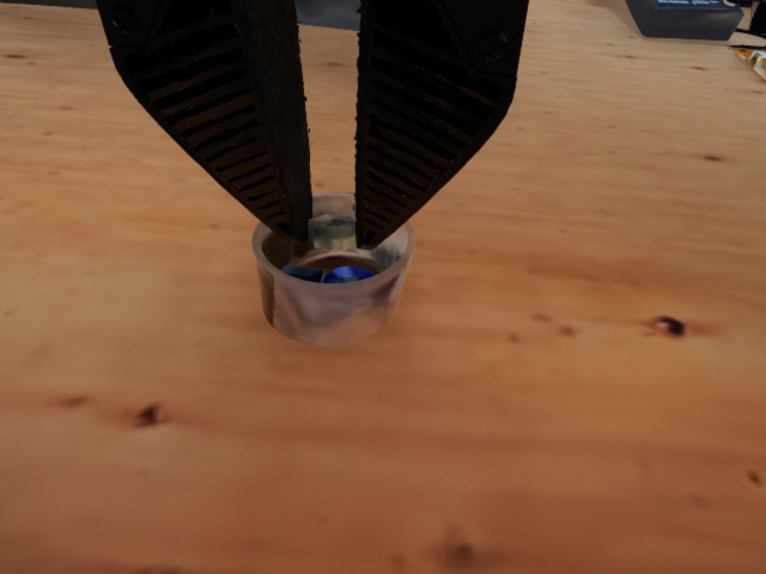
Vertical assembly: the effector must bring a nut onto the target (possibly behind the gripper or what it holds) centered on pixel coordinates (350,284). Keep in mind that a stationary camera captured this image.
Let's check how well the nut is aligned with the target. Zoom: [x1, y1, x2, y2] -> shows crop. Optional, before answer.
[250, 200, 440, 390]
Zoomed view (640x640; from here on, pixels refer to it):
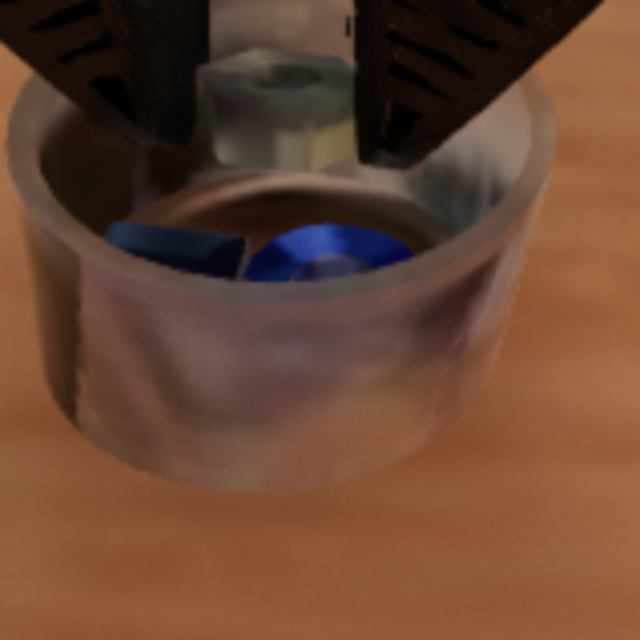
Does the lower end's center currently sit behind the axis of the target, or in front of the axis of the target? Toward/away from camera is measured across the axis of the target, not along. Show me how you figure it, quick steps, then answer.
Lower end at (281, 140), target at (336, 285)
Gap along the axis ≈ 18.9 mm
Pushed straight on, it lands at (283, 323)
Its miss has a component of 38.5 px toward the viewer
Scale that way ≈ 8.23 px/mm
Offset = 38.5 / 8.23 = 4.7 mm
=> in front
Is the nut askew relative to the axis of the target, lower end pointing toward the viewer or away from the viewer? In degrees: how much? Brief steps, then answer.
If it were straight, the nut would be seen about 52° from end-on
It's seen about 68° from end-on
Its top leans 68 - 52 = 16° away from the viewer, so its lower end points toward the viewer
=> 16° toward
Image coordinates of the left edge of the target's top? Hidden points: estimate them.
(240, 284)
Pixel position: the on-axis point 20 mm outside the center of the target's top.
(340, 91)
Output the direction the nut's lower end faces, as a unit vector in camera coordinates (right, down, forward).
[-0.06, 0.89, 0.44]
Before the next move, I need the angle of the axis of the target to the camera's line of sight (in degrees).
48
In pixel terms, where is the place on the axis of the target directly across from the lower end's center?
(340, 103)
